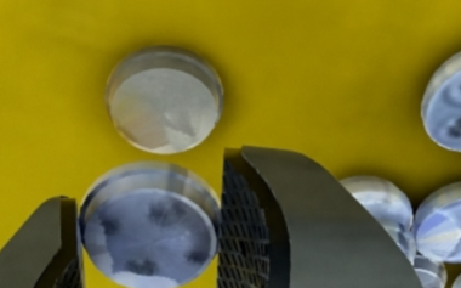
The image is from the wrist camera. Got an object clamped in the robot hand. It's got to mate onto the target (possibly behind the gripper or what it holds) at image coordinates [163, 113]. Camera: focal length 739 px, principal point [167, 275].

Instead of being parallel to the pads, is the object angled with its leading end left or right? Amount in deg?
right, 2°

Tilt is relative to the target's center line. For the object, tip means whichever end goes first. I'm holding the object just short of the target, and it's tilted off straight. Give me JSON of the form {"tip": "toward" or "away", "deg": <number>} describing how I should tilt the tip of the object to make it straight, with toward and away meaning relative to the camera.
{"tip": "toward", "deg": 9}

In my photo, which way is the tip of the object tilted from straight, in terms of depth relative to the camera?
Away from the camera

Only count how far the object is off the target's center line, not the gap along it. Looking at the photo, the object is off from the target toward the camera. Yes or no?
Yes

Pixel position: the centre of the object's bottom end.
[151, 219]

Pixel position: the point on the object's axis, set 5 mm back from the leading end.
[150, 237]

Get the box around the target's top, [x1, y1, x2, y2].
[110, 68, 217, 154]

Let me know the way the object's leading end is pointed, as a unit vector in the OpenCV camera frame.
[0.03, -0.67, 0.74]

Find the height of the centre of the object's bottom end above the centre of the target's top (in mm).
36.1 mm

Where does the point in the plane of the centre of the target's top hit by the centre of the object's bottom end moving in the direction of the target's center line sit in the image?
[157, 95]
